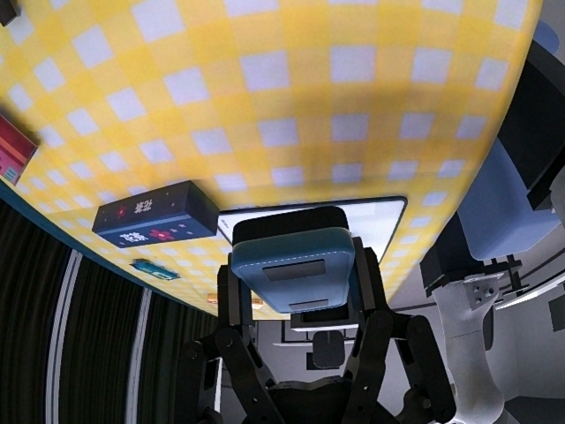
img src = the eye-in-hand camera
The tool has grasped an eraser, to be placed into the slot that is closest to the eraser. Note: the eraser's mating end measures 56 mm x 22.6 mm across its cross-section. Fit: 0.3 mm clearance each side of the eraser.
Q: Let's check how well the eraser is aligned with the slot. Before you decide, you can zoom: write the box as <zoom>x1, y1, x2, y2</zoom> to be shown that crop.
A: <zoom>230, 200, 410, 380</zoom>
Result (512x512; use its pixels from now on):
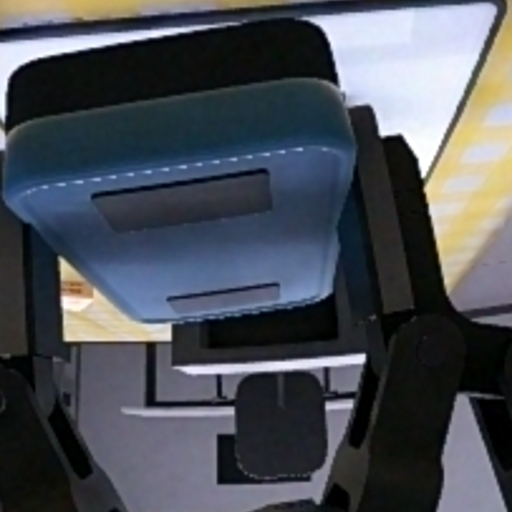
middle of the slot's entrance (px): (267,318)
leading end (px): (227,279)
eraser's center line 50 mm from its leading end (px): (208,226)
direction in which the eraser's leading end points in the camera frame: [0.18, 0.54, 0.82]
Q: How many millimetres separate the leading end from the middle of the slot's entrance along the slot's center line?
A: Hard to tell from nearly end-on: probably 71 to 103 mm. A look from the side would help.
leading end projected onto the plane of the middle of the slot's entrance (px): (265,325)
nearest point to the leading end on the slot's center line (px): (230,269)
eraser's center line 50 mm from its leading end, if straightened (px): (189,234)
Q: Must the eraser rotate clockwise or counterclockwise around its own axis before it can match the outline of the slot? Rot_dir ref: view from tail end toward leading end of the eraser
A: clockwise
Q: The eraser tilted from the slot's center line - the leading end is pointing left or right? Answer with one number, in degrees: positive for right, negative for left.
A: -5
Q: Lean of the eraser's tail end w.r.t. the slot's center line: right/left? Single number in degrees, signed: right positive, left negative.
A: 5
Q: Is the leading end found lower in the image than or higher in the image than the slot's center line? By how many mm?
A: lower, 2.9 mm
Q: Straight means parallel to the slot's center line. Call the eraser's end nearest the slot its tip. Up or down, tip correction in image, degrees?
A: Up 2°
